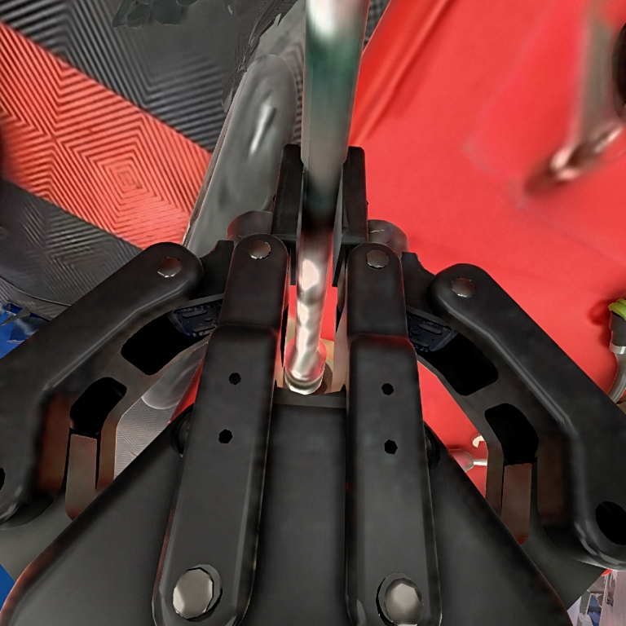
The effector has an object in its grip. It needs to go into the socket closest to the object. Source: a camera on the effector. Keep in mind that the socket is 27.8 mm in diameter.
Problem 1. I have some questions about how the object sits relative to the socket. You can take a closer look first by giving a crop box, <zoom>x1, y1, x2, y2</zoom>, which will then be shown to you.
<zoom>250, 250, 400, 400</zoom>
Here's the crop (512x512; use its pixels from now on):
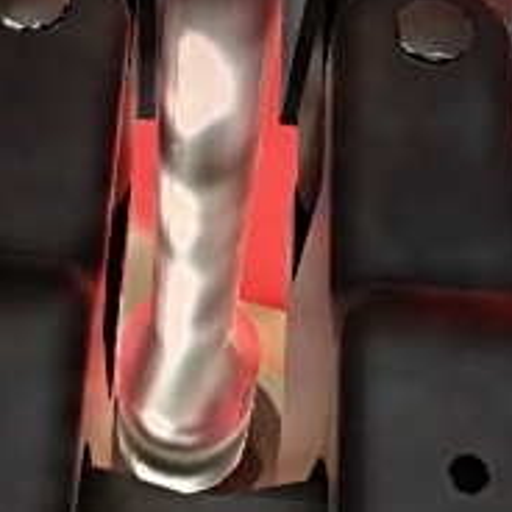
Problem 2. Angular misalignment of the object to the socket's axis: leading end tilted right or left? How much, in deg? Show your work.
Leading end at (182, 432)
50 mm back along its center line: (196, 274)
If it were straight, that would be at (165, 315)
The difference has a component of 36.8 px right
At about 6.98 px/mm, that's 36.8 / 6.98 = 5.3 mm
Its tail end leans asin(5.3 / 50) = 6° that way, so its leading end points left
Answer: 6° left
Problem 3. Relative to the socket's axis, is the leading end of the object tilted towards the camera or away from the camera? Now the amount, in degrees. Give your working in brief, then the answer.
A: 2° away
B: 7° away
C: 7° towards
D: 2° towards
Leading end at (182, 432)
50 mm back along its center line: (196, 274)
If it were straight, that would be at (165, 315)
The difference has a component of 37.9 px away from the camera
At about 6.28 px/mm, that's 37.9 / 6.28 = 6.0 mm
Its tail end leans asin(6.0 / 50) = 7° that way, so its leading end points towards the camera
Answer: C
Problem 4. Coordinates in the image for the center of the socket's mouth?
(191, 443)
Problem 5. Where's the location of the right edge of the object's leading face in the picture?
(244, 426)
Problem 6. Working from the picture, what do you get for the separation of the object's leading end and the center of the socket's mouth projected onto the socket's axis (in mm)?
4.2
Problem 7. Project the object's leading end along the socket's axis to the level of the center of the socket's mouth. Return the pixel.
(183, 440)
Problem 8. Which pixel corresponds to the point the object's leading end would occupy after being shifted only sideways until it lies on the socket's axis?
(190, 435)
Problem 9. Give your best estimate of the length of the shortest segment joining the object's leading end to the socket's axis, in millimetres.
1.7
